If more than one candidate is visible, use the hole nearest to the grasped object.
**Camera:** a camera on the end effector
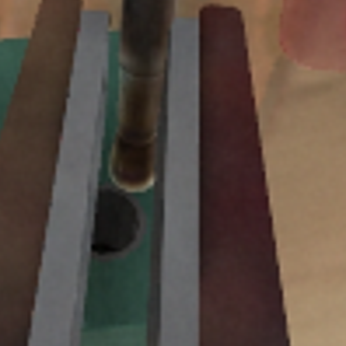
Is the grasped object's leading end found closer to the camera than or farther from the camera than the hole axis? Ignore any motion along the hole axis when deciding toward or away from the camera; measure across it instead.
Farther
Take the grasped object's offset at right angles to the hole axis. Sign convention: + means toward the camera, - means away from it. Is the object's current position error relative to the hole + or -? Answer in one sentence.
The error is -.
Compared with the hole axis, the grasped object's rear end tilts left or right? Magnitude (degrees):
2° left
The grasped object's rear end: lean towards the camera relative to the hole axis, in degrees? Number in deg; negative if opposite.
-11
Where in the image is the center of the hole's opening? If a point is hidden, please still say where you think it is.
(104, 221)
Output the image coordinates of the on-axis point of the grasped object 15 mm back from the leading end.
(141, 86)
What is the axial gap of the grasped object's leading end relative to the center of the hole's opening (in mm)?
9.7
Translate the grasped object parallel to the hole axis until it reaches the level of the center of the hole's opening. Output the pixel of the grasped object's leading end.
(126, 208)
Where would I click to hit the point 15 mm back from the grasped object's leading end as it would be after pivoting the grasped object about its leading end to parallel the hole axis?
(144, 107)
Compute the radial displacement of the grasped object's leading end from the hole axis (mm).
3.6
